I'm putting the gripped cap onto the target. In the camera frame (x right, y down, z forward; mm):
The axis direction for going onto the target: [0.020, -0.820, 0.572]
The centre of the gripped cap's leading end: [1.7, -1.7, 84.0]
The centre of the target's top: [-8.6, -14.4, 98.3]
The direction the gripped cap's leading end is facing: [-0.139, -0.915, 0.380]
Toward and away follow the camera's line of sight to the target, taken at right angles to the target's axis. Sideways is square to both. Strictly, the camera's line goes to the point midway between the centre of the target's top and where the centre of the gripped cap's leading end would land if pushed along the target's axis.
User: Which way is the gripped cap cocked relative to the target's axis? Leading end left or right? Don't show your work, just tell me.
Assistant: Left
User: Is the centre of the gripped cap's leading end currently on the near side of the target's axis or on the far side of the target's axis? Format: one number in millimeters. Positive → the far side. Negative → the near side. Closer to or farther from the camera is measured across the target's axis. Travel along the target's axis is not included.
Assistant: -5.1
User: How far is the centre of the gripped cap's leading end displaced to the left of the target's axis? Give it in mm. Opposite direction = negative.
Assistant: -10.4
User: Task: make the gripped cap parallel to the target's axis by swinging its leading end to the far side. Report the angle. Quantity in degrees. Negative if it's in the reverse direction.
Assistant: +11.8
